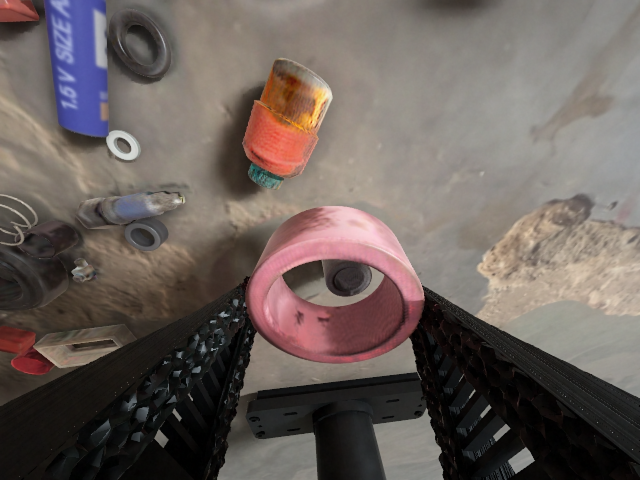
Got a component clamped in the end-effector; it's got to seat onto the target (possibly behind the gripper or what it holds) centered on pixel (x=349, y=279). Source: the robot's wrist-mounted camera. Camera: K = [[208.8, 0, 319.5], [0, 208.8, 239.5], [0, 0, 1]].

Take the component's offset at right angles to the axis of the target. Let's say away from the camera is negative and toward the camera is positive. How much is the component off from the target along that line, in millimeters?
+16.7 mm

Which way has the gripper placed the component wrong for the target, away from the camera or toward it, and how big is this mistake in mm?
Toward the camera, 16.7 mm.

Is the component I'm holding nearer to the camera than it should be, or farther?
It's nearer than it should be.

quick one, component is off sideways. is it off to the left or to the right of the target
to the left

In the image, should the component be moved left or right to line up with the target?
Right

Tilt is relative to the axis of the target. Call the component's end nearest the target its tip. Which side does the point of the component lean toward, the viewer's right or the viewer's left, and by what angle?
The viewer's right, 8°
